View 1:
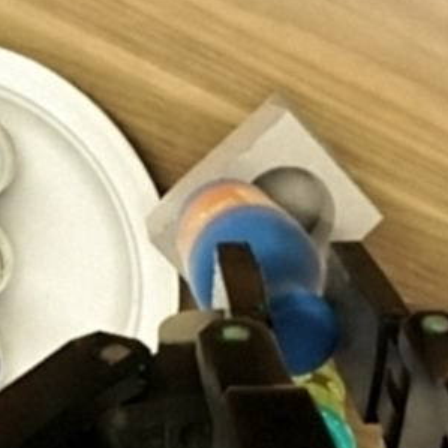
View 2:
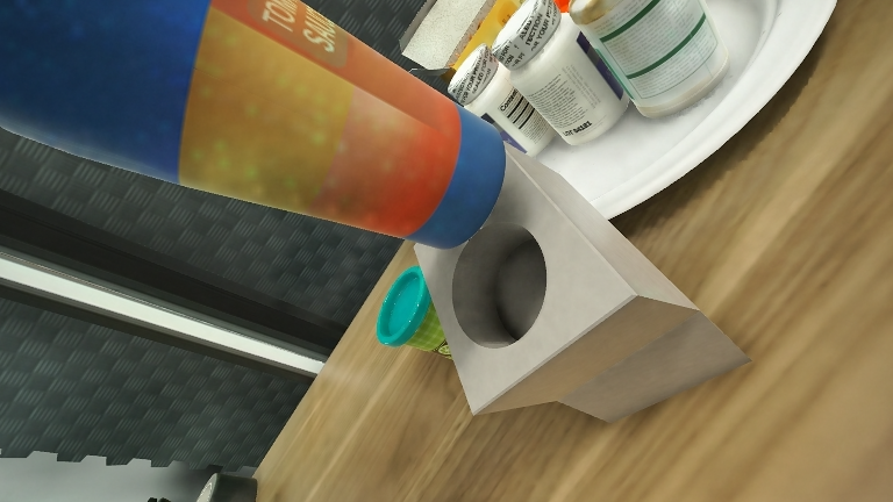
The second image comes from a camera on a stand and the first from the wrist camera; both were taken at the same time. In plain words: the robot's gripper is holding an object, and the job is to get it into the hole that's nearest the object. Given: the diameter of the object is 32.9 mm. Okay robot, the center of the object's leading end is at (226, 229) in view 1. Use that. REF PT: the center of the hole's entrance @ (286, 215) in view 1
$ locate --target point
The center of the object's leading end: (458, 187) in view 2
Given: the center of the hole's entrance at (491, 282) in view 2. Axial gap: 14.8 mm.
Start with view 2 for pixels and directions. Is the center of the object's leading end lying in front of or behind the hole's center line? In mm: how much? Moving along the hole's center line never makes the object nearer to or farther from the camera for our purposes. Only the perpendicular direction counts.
behind, 6.5 mm
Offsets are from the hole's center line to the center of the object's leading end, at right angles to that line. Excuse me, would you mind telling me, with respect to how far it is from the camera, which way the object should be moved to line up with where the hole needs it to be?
Nearer the camera
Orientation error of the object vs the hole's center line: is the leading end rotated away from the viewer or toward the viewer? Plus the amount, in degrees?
away, 1°
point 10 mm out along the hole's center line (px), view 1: (292, 221)
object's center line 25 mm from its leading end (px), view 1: (237, 245)
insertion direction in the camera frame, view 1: [0.03, -0.01, 1.00]
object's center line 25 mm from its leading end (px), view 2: (366, 148)
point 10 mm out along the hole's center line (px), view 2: (464, 277)
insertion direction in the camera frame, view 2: [0.78, 0.19, 0.59]
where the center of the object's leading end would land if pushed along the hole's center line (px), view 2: (498, 203)
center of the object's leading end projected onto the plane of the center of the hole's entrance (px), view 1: (220, 219)
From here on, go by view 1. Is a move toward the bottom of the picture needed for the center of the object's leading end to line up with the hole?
no
